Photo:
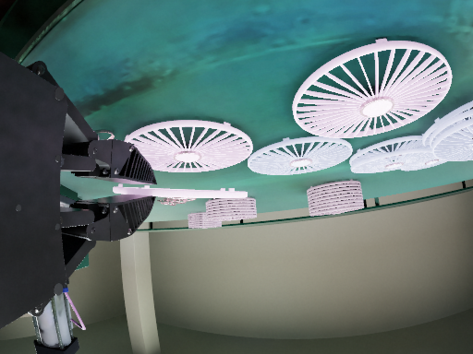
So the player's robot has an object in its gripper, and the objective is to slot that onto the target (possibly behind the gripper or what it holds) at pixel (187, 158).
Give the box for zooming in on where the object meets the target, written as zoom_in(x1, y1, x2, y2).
zoom_in(60, 80, 240, 260)
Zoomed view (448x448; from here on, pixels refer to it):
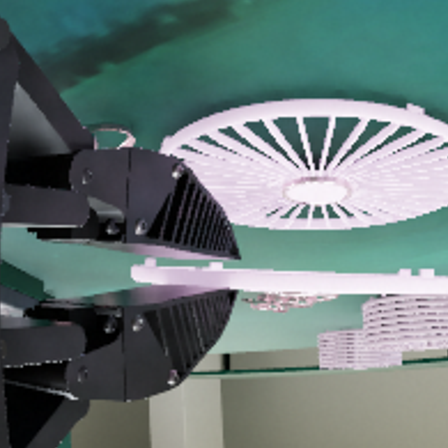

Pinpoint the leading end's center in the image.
(299, 265)

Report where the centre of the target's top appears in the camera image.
(316, 195)

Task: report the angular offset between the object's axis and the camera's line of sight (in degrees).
90 degrees

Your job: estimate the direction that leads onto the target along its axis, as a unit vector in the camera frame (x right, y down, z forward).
[-0.07, -0.97, 0.24]

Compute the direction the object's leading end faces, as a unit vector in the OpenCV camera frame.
[0.03, -1.00, 0.06]

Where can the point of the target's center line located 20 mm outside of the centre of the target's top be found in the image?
(317, 239)

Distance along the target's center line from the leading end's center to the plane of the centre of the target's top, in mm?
30.6 mm

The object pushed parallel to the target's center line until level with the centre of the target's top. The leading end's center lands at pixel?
(298, 197)

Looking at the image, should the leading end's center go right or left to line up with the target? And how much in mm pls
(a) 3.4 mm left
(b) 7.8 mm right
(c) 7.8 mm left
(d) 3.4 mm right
b

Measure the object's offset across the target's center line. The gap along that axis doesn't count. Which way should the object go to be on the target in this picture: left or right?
right

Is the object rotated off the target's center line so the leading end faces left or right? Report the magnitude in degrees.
Right, 3 degrees

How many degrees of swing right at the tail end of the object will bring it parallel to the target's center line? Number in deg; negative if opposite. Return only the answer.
3

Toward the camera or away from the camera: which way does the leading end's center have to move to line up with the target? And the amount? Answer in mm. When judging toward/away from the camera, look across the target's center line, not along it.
Hard to tell from this view: probably between 5.0 mm toward and 8.0 mm away. A closer look or another angle would help.

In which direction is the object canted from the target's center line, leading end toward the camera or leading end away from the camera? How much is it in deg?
Toward, 12 degrees

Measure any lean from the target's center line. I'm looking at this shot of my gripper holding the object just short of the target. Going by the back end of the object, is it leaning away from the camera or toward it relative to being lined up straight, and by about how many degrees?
Away from the camera, 12°
